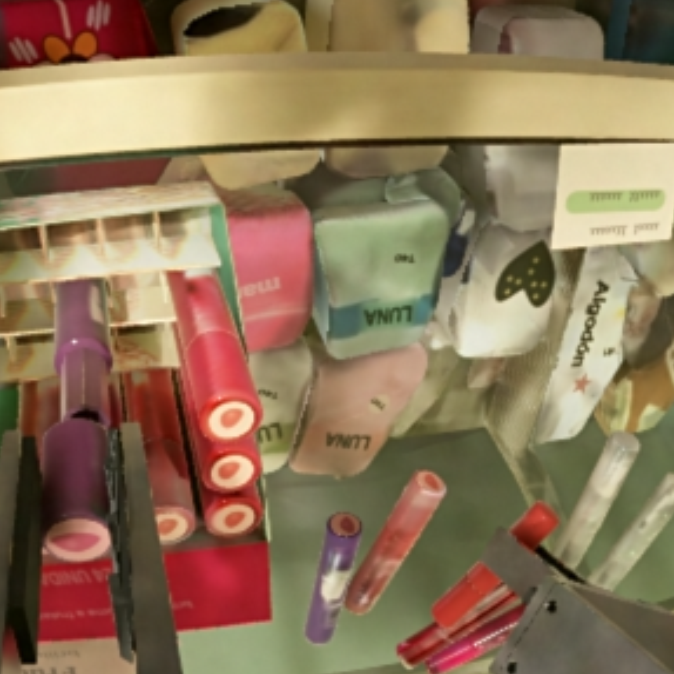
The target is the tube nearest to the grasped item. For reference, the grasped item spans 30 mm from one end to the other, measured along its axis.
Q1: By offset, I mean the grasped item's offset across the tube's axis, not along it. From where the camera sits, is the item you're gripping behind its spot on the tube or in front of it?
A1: In front
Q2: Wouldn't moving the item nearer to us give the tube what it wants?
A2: No
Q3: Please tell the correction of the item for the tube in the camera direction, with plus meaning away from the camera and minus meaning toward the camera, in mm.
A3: +5.7 mm
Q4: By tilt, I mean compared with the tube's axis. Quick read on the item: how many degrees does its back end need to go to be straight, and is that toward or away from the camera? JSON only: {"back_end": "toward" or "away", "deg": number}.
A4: {"back_end": "toward", "deg": 2.5}
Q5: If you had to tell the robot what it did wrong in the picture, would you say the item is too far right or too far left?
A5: I'd say it's too far left.
